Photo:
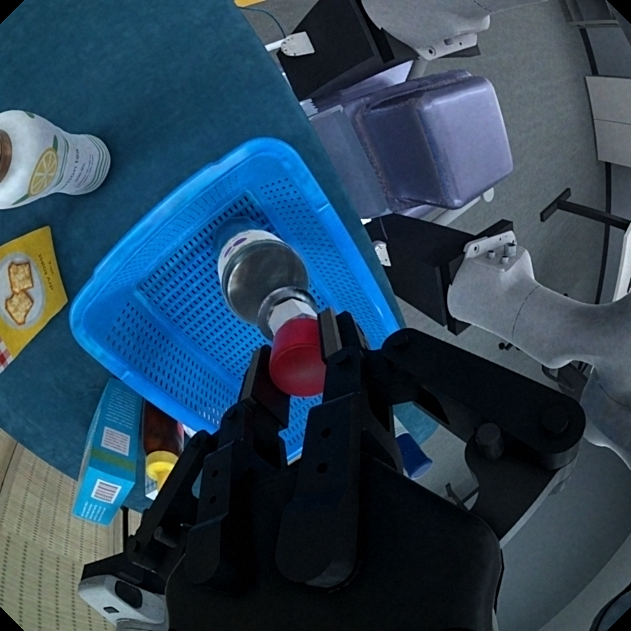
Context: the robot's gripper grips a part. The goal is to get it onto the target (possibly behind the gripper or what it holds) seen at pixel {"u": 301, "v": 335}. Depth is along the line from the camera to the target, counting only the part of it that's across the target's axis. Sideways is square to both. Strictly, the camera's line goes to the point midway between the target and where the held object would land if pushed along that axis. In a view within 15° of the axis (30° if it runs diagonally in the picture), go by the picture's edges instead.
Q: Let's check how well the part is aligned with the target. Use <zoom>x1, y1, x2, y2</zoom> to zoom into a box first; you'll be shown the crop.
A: <zoom>260, 290, 360, 390</zoom>
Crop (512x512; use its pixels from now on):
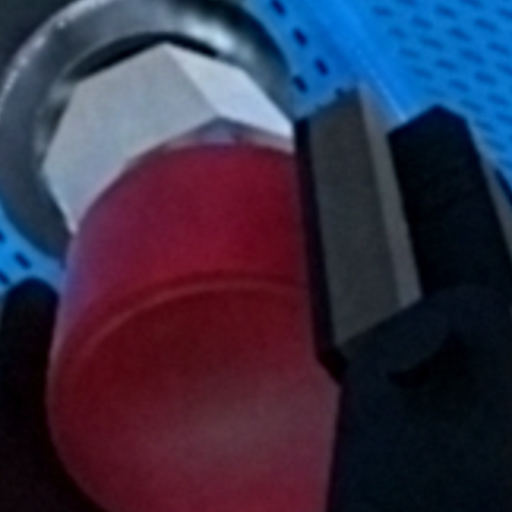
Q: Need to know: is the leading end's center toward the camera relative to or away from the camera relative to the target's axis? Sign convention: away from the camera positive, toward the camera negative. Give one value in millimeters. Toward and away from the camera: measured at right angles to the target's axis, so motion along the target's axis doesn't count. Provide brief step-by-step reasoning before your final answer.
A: Leading end at (226, 284), target at (212, 233)
Gap along the axis ≈ 5.2 mm
Pushed straight on, it lands at (207, 257)
Its miss has a component of 16.6 px away from the camera
Scale that way ≈ 8.66 px/mm
Offset = 16.6 / 8.66 = 1.9 mm
Answer: 1.9
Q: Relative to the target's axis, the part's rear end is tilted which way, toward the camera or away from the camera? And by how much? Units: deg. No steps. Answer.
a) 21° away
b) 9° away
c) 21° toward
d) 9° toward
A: d
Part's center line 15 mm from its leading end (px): (227, 381)
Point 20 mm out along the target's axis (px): (292, 348)
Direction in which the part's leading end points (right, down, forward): [-0.04, -0.45, 0.89]
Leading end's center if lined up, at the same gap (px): (231, 260)
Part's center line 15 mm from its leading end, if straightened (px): (286, 374)
